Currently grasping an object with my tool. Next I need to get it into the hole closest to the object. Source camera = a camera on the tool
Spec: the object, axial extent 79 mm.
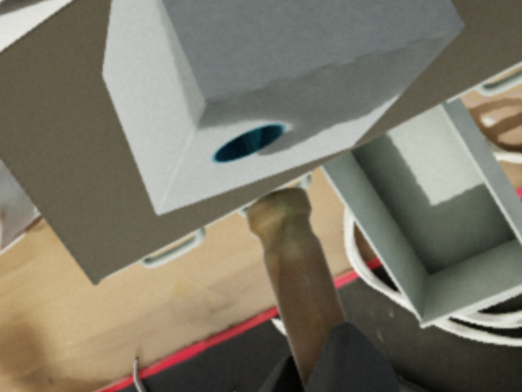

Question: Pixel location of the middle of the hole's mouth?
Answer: (249, 143)

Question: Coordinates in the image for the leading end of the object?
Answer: (273, 198)

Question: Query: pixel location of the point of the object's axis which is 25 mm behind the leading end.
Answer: (316, 309)

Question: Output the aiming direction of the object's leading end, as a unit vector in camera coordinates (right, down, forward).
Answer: [-0.37, -0.83, 0.41]

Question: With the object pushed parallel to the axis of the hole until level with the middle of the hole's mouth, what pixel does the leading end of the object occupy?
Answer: (254, 153)

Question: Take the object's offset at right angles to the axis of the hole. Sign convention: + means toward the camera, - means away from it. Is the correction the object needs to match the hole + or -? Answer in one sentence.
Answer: The correction is +.

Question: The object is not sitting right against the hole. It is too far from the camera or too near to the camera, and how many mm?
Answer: Too far from the camera, by 8.9 mm.

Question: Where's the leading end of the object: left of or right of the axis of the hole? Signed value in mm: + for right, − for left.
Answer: 0.2

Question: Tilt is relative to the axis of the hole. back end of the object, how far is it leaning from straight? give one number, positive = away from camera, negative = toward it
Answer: -8°

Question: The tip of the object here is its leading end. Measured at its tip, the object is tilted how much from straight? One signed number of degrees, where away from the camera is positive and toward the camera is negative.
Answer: +8°

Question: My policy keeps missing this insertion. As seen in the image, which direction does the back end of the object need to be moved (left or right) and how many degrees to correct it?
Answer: Right, 3 degrees

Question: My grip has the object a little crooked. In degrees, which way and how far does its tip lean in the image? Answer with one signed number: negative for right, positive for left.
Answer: -3°
